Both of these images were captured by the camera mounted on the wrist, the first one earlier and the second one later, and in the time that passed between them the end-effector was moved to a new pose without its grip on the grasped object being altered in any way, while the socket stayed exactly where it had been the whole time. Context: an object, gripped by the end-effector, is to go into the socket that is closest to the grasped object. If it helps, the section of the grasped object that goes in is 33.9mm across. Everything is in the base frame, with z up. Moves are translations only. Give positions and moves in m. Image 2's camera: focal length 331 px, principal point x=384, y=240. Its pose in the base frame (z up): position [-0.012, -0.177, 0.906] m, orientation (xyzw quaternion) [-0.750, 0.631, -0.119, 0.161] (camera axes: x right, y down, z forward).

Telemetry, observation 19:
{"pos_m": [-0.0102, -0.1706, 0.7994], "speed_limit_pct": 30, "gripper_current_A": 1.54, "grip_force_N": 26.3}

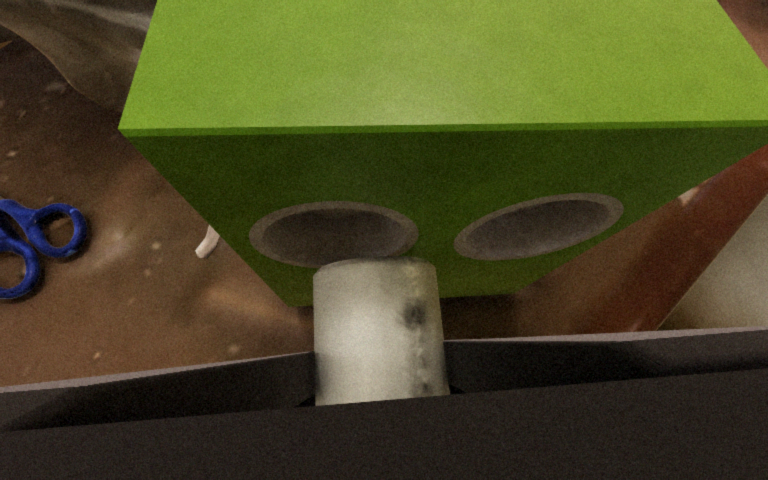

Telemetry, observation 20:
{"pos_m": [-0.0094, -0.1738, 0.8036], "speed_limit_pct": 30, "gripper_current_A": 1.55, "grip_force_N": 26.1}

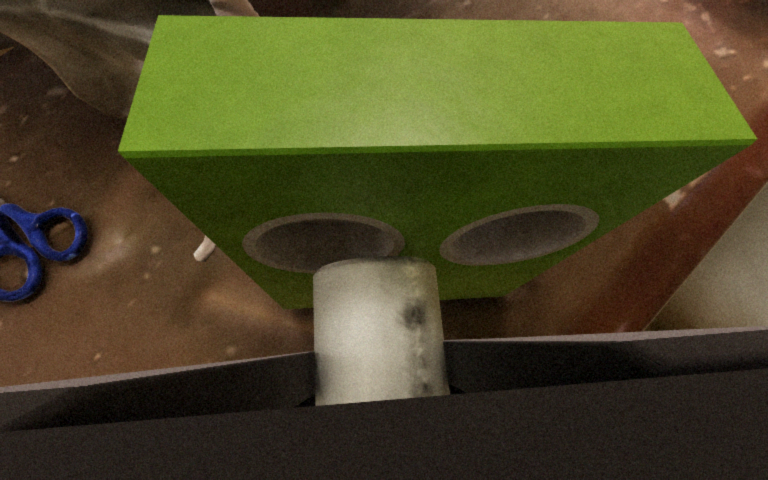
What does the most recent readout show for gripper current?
1.55 A
